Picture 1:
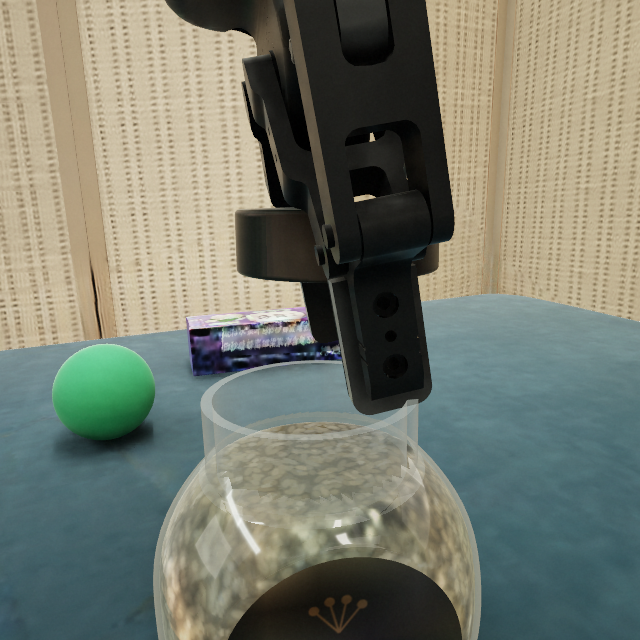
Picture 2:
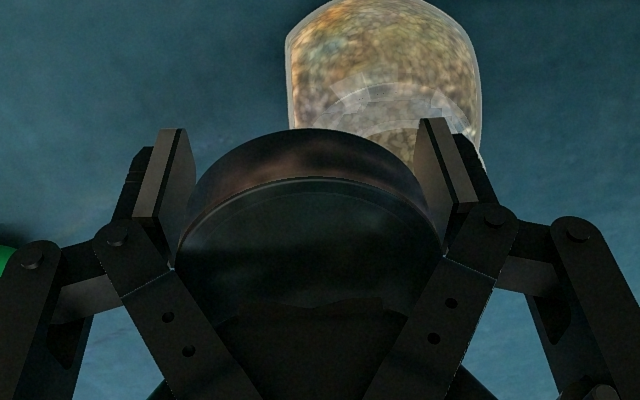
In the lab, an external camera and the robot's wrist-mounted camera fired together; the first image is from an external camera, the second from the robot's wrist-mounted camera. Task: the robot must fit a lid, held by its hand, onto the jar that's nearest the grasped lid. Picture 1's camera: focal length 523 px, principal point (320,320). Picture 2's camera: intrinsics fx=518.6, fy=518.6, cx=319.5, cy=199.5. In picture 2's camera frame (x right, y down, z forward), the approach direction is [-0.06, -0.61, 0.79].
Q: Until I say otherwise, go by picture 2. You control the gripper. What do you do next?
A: Move the lid 28.4 mm right and 19.1 mm farther from the camera. Then slide it straight on.
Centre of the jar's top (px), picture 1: (310,392)
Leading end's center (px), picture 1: (337,268)
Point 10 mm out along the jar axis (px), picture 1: (308,358)
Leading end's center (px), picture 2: (307,232)
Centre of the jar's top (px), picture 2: (397,198)
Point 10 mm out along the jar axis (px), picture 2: (403,217)
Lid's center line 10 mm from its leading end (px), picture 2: (309,257)
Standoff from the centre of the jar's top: 30.7 mm
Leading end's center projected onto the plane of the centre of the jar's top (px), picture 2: (303,168)
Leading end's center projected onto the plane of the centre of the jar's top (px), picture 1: (338,357)
